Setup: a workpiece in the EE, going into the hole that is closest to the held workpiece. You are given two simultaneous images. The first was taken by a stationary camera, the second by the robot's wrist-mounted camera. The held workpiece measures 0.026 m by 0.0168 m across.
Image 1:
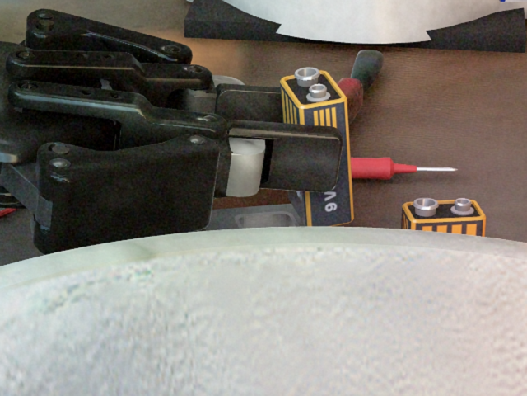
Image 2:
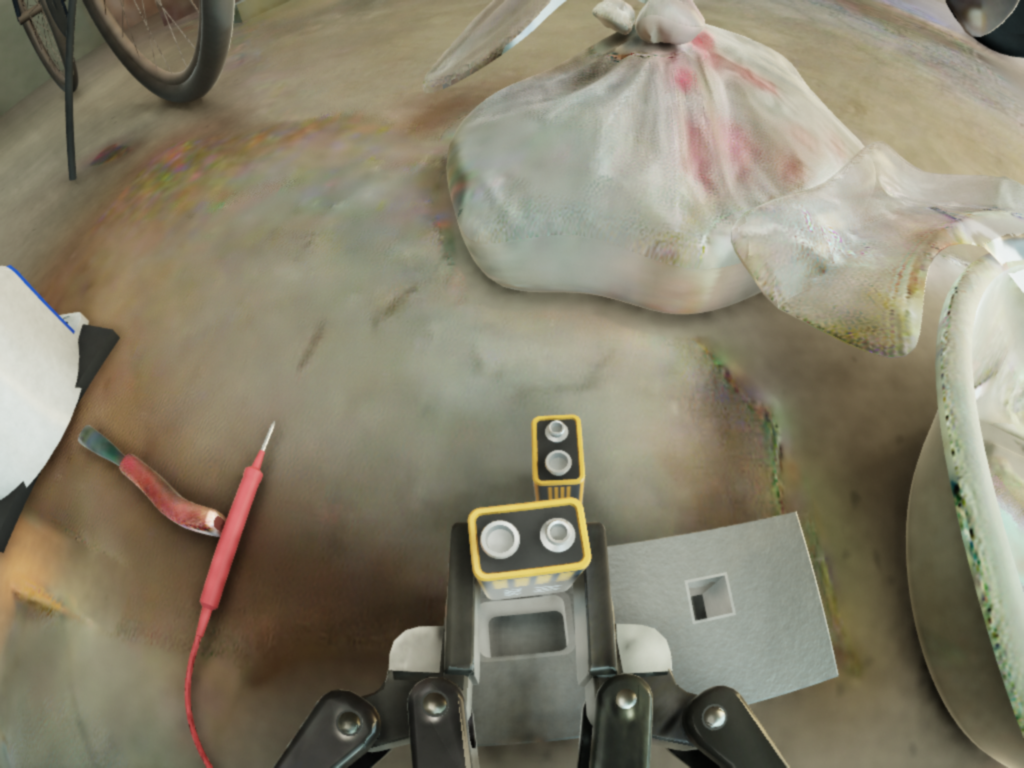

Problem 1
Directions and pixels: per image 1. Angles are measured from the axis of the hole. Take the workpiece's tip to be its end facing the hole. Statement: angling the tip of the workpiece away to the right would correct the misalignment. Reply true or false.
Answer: false
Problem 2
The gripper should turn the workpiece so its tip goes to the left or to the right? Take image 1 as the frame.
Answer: So the tip goes to the left.
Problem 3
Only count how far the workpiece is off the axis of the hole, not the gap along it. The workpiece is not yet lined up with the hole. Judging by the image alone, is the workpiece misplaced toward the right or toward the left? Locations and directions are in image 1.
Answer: Toward the right
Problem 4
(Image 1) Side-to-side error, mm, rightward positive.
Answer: 16.6 mm
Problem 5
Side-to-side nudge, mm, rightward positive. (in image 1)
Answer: -16.6 mm
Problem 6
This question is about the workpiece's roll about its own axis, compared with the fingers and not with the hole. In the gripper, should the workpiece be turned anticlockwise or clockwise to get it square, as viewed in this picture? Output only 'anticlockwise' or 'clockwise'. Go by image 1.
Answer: clockwise
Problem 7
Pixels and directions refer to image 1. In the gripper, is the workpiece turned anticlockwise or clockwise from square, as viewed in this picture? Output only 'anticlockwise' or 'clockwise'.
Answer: anticlockwise
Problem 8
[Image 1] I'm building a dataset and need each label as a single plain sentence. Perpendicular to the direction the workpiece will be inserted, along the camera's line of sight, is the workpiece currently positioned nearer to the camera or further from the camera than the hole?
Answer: It is positioned further from the camera.
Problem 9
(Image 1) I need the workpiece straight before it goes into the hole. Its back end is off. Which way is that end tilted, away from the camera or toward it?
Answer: Toward the camera.
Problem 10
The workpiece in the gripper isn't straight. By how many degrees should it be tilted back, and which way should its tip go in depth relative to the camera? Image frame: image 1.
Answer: 5°, tip toward the camera
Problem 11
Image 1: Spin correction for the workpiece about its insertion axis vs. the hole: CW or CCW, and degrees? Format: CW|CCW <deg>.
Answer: CW 2
